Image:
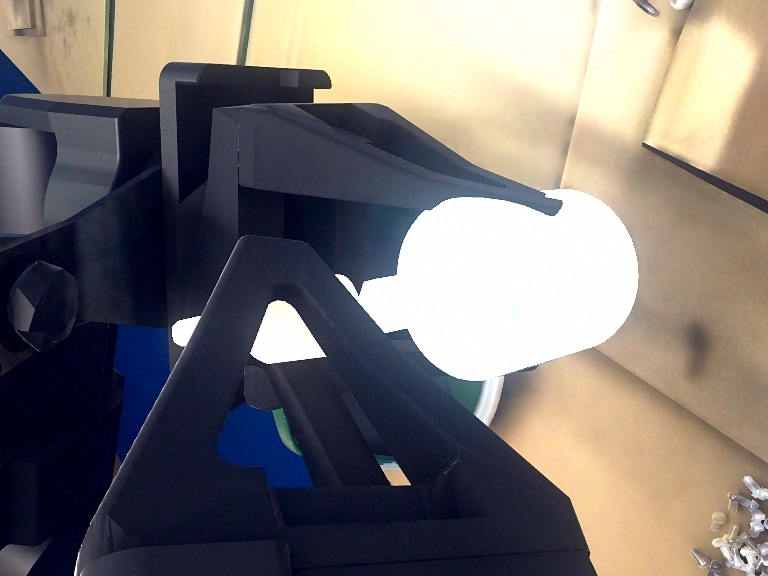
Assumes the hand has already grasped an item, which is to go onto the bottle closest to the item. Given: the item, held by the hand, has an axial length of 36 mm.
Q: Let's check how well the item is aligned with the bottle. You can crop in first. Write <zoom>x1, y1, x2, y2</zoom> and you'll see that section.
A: <zoom>180, 140, 500, 460</zoom>
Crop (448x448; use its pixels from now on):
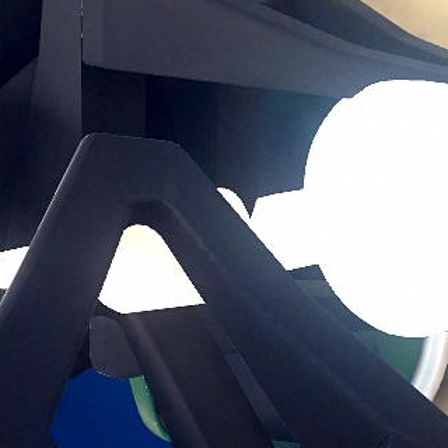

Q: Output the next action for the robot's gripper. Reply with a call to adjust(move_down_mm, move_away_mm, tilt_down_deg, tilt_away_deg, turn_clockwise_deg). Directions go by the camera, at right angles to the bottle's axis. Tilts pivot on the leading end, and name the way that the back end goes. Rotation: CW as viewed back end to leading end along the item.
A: adjust(-0.2, 2.4, 4, -4, 0)

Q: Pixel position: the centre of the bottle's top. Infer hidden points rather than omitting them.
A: (273, 233)

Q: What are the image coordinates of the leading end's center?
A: (226, 243)

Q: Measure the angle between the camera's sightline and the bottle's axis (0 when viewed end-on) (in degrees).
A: 54 deg

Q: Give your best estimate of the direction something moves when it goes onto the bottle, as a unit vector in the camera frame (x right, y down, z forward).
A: [0.79, -0.14, 0.60]

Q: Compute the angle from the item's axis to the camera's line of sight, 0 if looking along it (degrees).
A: 61 deg

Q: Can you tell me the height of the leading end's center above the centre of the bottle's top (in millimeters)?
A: 10.7 mm

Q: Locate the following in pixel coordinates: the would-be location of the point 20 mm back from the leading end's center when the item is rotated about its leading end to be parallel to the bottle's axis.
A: (109, 266)

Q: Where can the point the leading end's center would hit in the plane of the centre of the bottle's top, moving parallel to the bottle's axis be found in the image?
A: (282, 233)
